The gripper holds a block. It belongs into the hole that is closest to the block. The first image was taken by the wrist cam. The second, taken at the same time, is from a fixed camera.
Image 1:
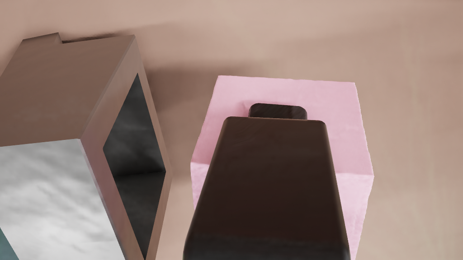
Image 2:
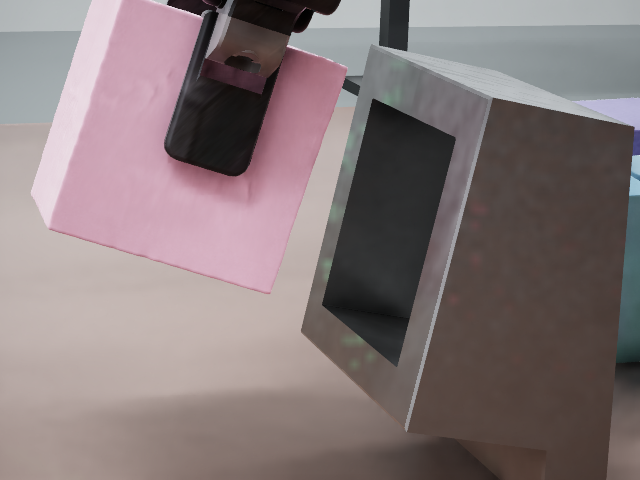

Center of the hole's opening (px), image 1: (141, 162)
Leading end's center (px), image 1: (207, 170)
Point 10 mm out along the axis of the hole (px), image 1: (162, 160)
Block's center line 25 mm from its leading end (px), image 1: (266, 174)
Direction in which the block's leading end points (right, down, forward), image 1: [-0.99, -0.05, 0.11]
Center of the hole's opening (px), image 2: (384, 226)
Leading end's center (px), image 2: (288, 166)
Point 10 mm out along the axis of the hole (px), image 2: (351, 221)
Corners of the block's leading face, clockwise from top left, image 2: (301, 47), (352, 68), (274, 299), (232, 253)
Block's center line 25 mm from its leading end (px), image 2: (201, 139)
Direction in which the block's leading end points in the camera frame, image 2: [0.92, 0.28, 0.27]
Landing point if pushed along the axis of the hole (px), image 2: (396, 186)
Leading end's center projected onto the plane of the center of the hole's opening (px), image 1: (135, 177)
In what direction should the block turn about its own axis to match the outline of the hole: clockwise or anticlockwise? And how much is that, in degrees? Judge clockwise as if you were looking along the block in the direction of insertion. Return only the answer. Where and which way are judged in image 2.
Clockwise, 2.1°
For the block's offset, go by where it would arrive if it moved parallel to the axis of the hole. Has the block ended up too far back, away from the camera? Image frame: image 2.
No
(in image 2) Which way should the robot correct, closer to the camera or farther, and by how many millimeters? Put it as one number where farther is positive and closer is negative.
+3 mm
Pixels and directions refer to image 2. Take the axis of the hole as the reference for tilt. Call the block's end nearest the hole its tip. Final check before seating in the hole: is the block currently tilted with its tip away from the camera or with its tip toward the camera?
It is tilted with its tip 6.0° toward the camera.
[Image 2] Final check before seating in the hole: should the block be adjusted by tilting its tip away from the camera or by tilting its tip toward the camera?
It should be adjusted by tilting its tip 6.0° away from the camera.
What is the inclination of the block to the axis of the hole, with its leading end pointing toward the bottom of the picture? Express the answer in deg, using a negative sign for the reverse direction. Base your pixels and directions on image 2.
6.9
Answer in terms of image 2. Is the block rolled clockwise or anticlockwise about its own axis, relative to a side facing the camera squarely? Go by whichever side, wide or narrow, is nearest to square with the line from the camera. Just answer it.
Clockwise
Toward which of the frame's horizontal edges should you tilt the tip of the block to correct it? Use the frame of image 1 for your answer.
Toward the bottom edge
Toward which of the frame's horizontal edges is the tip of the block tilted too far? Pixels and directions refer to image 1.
Toward the top edge
